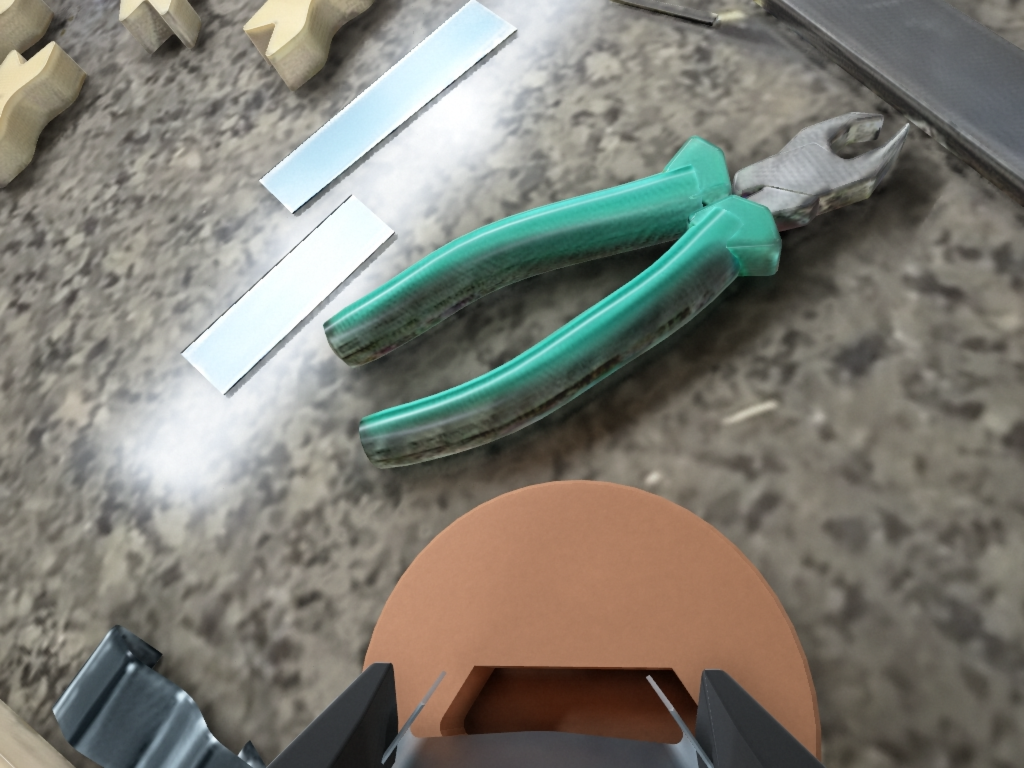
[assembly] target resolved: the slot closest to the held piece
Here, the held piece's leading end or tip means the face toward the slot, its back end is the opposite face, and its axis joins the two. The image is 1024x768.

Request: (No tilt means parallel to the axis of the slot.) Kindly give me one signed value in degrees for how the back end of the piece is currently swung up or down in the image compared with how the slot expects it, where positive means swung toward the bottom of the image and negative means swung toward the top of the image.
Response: +12°
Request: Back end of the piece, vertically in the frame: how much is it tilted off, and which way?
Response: 12°, down
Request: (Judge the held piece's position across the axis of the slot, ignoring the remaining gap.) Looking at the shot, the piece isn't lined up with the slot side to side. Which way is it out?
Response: Left
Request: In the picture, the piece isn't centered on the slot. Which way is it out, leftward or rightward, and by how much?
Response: Leftward, 2.8 mm
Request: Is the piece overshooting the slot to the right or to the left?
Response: left
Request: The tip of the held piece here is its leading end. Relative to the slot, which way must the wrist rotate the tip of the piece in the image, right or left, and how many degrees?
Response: Right, 11 degrees
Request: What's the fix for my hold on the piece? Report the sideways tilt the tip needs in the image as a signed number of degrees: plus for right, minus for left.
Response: 11°
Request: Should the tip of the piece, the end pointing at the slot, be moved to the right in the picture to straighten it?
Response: Yes
